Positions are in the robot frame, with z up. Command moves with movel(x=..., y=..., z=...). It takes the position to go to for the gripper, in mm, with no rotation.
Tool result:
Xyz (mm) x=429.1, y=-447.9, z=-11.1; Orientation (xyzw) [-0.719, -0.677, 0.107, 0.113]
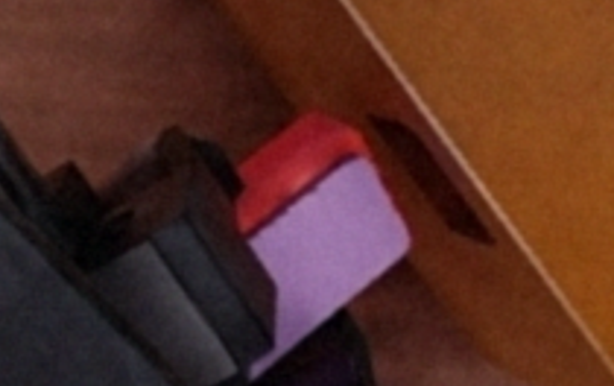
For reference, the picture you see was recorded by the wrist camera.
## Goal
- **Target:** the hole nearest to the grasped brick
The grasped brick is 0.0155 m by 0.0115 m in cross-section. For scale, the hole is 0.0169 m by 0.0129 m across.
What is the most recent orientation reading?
[-0.719, -0.677, 0.107, 0.113]
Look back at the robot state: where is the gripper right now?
x=429.1, y=-447.9, z=-11.1
